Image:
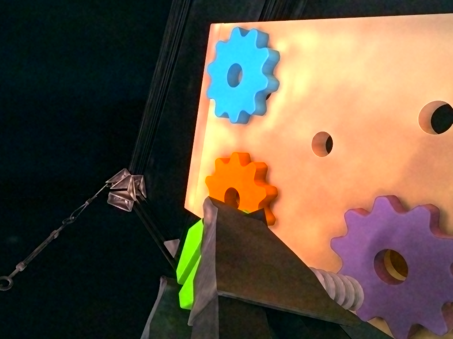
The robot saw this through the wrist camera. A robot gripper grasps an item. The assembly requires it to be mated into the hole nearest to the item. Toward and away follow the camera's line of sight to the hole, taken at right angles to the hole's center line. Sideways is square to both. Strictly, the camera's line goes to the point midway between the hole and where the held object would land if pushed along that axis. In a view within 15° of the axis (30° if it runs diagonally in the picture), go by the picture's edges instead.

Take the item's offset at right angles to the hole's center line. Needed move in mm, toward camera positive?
3.2 mm
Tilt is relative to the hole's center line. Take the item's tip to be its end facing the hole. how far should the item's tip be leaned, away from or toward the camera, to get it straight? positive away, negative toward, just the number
+5°
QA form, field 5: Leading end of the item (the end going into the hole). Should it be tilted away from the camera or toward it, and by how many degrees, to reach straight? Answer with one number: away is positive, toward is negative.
5°
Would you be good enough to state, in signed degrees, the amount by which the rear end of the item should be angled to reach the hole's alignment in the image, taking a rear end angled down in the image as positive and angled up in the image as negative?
+23°
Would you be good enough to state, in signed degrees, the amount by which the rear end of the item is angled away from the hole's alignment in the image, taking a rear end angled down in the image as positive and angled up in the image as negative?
-23°
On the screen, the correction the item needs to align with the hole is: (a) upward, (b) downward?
(a) upward
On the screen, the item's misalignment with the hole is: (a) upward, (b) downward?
(b) downward
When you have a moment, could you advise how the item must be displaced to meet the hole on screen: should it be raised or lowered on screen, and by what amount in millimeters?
Raised, 4.1 mm
